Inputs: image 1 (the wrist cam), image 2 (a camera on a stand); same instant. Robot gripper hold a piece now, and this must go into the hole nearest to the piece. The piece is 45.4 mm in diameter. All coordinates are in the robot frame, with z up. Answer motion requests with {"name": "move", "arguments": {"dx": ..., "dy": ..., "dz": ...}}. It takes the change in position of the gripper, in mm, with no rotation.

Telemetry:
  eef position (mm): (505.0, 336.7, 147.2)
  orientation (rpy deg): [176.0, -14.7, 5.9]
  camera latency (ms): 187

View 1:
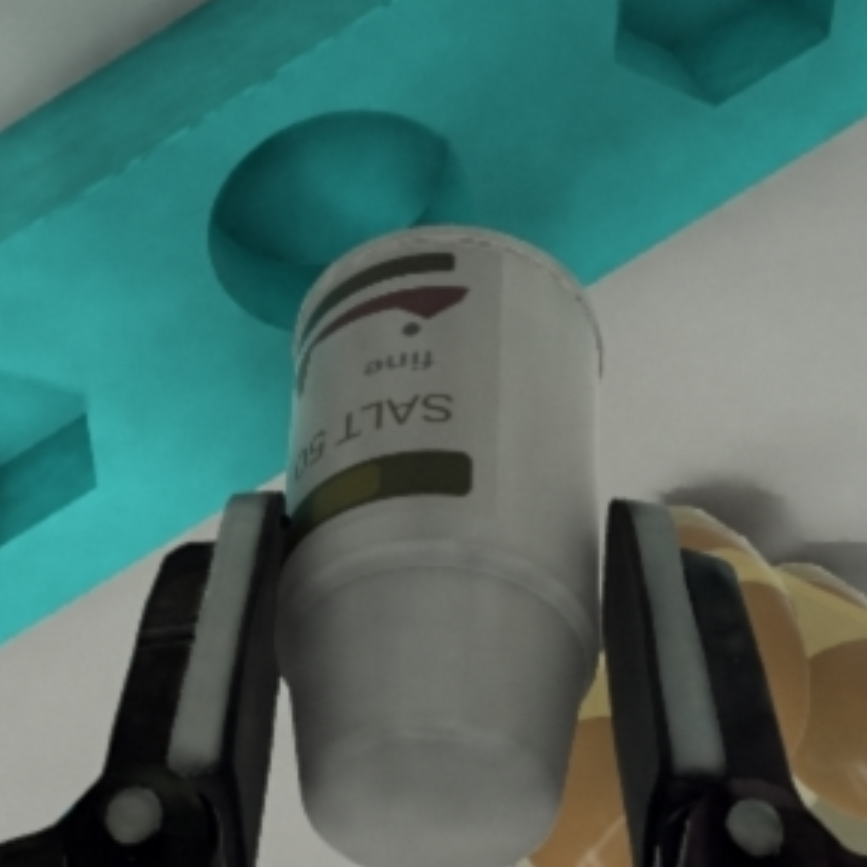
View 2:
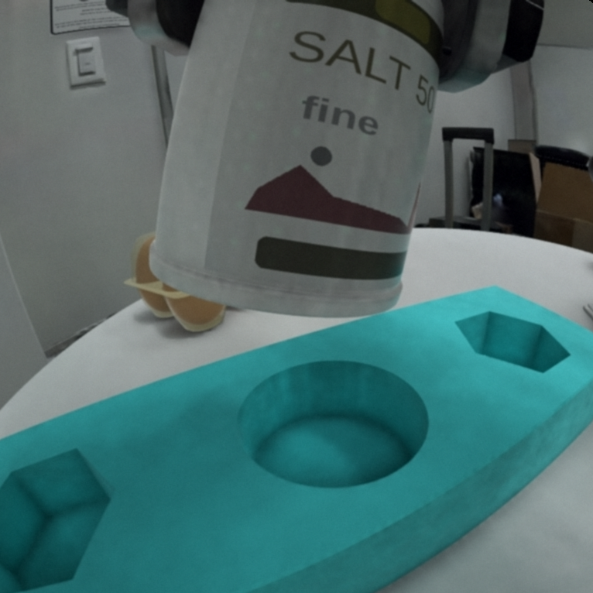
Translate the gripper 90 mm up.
{"name": "move", "arguments": {"dx": 0.0, "dy": 0.0, "dz": 90.0}}
